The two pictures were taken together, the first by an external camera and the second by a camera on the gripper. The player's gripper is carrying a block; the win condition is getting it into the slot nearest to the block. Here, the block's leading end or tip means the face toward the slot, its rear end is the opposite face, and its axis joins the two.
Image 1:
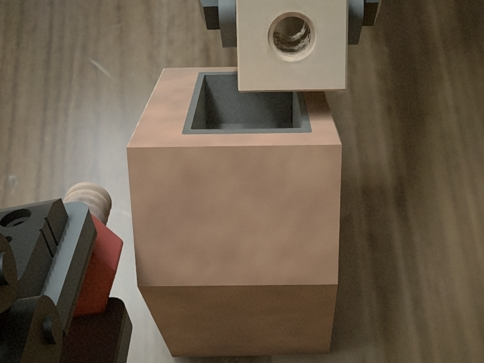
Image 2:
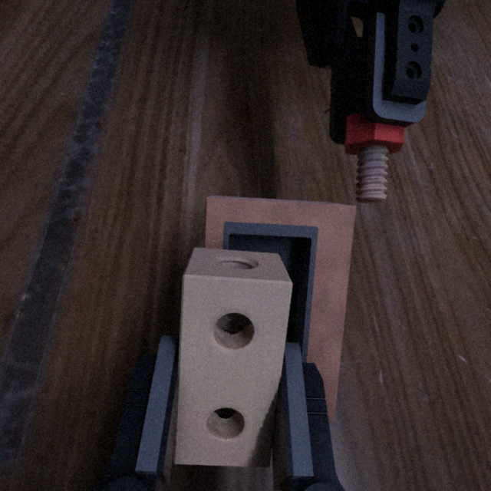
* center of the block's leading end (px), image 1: [290, 75]
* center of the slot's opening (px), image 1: [247, 98]
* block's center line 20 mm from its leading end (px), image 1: [290, 9]
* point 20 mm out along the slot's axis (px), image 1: [246, 33]
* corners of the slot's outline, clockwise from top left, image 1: [204, 74], [292, 73], [303, 127], [190, 129]
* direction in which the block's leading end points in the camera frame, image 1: [0.02, 0.96, 0.28]
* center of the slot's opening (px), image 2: [265, 316]
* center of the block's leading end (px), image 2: [229, 330]
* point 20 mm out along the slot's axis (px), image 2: [271, 337]
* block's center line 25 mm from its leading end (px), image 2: [229, 370]
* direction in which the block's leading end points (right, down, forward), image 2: [-0.04, -0.25, 0.97]
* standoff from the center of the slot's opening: 6.0 mm
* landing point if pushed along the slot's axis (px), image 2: [229, 324]
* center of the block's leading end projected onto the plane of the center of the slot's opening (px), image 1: [290, 94]
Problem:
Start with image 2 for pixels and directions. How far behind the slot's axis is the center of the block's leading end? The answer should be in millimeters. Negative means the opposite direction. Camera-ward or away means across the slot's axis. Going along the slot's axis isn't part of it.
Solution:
+1.3
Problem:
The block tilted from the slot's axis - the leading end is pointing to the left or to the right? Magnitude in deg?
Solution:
right, 0.7°
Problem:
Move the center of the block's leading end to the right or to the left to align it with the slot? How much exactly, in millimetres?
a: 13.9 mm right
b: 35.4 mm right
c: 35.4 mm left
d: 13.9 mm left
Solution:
a
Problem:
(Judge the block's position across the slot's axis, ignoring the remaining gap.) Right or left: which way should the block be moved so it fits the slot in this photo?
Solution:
right
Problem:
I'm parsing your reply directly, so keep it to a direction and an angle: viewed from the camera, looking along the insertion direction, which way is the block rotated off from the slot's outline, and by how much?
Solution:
clockwise 1.5°
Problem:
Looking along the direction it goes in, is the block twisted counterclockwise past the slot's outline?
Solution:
No.
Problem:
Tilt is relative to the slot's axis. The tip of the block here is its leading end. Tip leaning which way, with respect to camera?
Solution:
Toward the camera.
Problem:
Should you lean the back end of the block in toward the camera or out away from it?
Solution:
toward
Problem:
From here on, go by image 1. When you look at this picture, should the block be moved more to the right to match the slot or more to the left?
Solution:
left
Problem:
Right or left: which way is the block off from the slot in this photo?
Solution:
It's off to the right.
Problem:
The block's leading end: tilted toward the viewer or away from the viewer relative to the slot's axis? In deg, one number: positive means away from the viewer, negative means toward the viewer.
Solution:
-5.5
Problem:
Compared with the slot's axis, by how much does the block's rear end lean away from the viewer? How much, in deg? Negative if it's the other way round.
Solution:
+5.5
